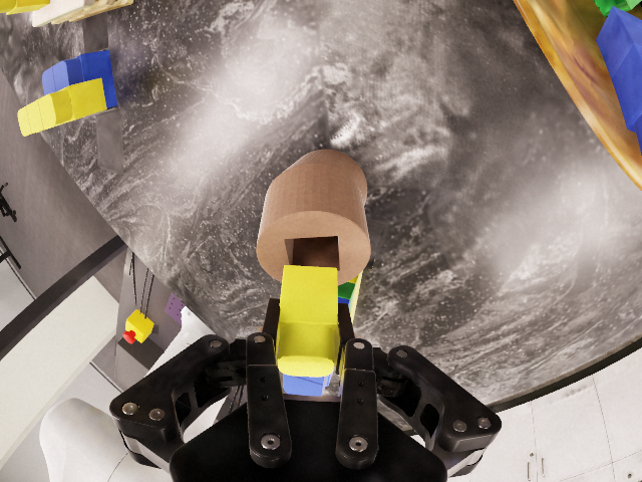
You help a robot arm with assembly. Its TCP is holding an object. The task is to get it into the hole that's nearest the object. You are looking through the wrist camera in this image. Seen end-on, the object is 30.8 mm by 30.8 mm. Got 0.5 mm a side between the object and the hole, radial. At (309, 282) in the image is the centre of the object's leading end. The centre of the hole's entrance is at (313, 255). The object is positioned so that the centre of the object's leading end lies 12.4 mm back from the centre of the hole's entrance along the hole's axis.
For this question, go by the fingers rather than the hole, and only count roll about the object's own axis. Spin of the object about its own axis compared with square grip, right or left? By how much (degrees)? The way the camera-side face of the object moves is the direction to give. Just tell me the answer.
left, 2 degrees
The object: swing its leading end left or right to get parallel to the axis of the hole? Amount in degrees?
left, 1 degree
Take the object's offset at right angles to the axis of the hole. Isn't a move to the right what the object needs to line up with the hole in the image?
Yes
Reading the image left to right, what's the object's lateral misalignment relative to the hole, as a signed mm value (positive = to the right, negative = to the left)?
-2.2 mm
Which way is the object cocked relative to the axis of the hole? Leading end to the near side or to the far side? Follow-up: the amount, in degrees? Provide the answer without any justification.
near side, 1 degree
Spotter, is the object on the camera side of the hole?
No
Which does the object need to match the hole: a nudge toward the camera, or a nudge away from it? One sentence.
It needs a nudge toward the camera.
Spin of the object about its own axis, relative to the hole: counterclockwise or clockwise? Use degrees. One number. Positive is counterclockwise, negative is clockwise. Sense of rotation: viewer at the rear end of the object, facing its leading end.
-8
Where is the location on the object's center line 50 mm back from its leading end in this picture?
(306, 357)
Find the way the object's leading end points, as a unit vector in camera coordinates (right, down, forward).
[0.02, -0.72, 0.70]
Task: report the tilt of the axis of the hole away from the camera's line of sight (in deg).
48 degrees
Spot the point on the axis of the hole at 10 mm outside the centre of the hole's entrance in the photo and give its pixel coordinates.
(313, 268)
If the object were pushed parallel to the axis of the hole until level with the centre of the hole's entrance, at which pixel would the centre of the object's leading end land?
(309, 266)
